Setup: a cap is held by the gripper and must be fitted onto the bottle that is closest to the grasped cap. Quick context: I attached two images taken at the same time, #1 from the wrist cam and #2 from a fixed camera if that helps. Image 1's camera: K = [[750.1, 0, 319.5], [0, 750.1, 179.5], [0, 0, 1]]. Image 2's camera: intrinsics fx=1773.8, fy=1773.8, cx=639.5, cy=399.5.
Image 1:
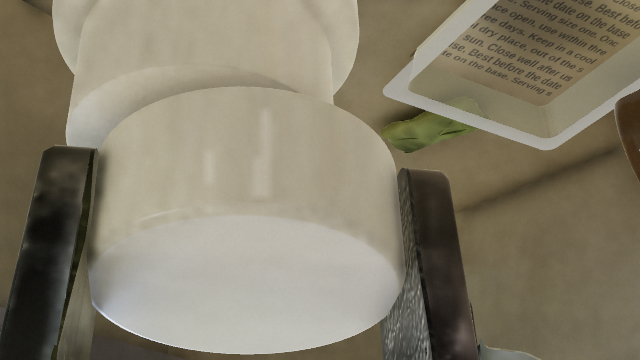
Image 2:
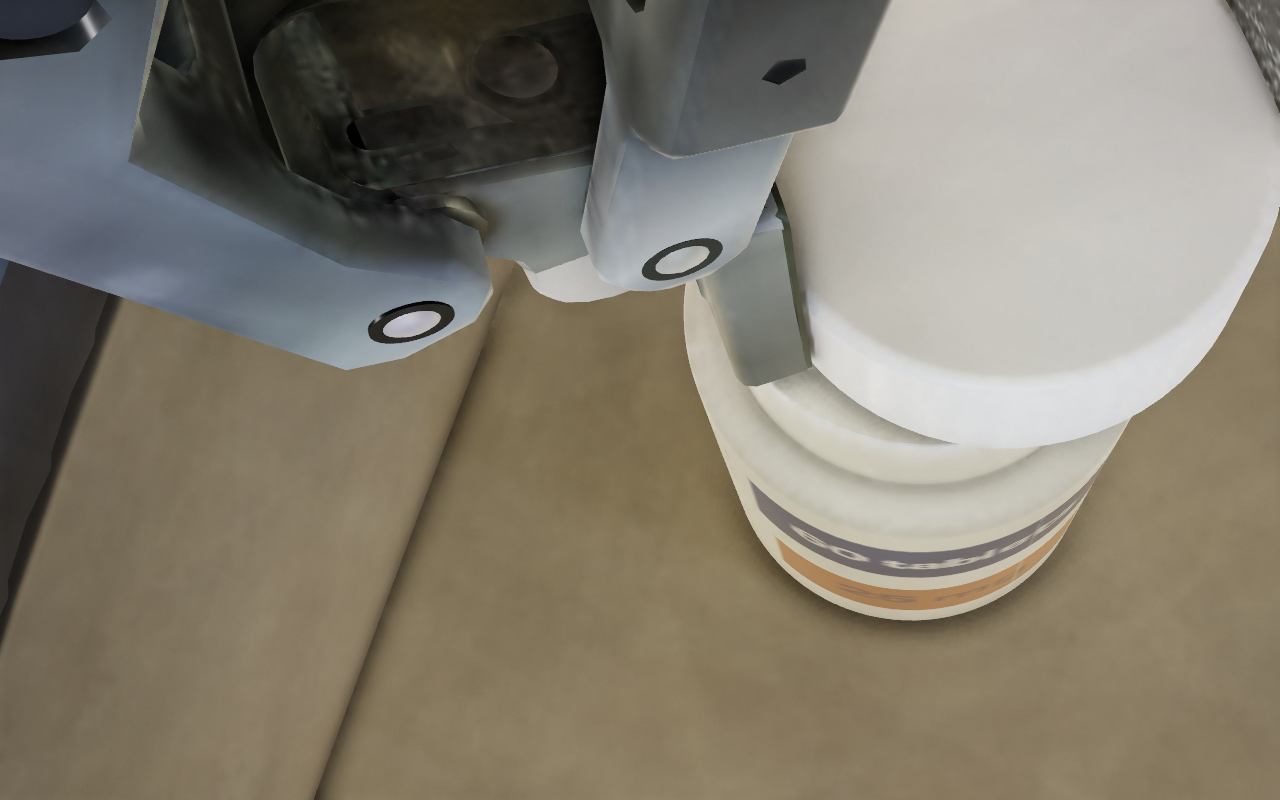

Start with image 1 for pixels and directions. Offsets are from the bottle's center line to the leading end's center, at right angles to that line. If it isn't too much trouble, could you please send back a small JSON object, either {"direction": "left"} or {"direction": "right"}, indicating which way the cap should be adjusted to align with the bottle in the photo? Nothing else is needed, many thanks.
{"direction": "left"}

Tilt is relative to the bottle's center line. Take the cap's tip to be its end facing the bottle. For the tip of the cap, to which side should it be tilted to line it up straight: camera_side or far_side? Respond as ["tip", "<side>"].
["tip", "camera_side"]

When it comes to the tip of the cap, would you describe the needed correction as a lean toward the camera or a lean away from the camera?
Toward

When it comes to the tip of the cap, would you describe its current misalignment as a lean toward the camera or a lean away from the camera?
Away

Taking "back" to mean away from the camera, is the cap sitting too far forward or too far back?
too far back

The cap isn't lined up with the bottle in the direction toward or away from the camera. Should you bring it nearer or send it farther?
Nearer
